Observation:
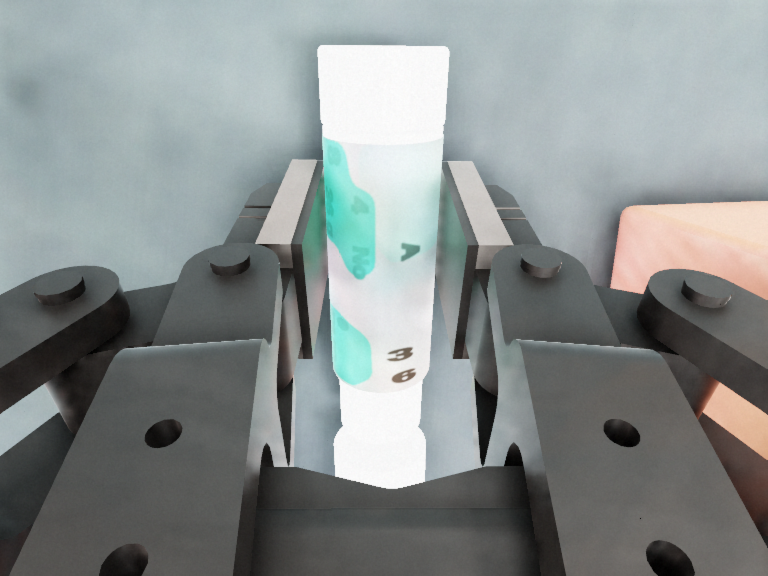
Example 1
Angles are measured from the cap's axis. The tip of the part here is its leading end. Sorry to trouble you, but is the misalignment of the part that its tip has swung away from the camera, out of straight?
Yes
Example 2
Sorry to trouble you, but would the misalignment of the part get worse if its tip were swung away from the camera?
Yes
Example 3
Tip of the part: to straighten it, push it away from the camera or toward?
Toward
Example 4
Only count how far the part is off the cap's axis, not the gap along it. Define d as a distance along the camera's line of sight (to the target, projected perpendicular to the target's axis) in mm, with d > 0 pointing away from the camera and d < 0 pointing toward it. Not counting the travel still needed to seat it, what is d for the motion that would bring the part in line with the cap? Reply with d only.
-2
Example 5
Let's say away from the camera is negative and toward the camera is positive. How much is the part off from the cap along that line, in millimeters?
-2 mm
